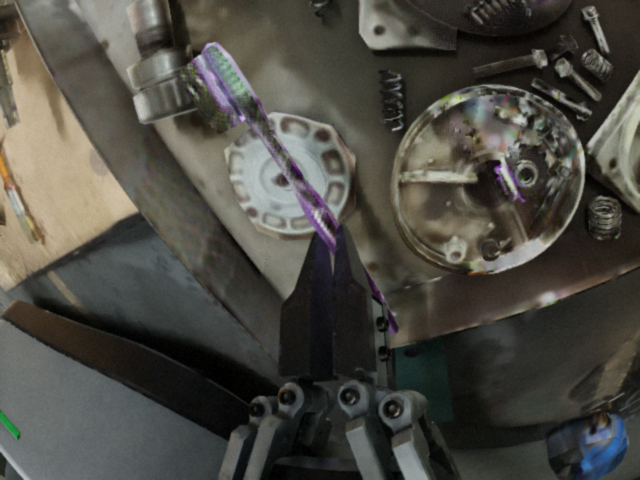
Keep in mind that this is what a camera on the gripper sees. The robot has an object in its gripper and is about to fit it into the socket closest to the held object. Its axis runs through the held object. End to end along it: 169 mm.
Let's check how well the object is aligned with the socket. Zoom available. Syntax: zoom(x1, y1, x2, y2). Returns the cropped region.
zoom(360, 300, 460, 400)
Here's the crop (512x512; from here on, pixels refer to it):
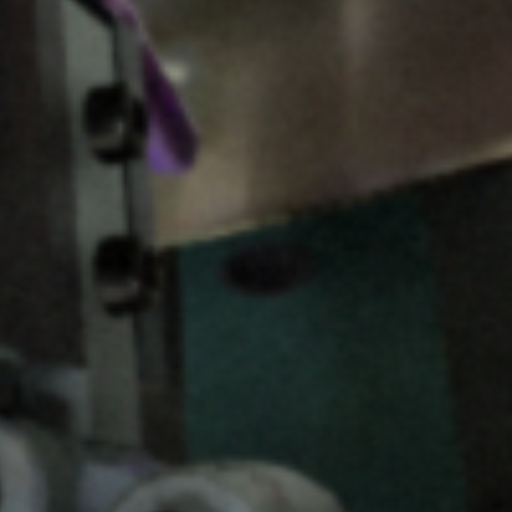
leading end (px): (177, 168)
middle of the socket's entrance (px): (268, 268)
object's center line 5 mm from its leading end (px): (164, 147)
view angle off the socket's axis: 36 degrees
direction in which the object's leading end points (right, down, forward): [0.47, 0.68, 0.56]
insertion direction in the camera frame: [0.37, 0.79, 0.48]
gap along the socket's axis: 23 mm
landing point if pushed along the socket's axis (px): (217, 279)

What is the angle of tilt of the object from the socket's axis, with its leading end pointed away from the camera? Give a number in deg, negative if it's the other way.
7
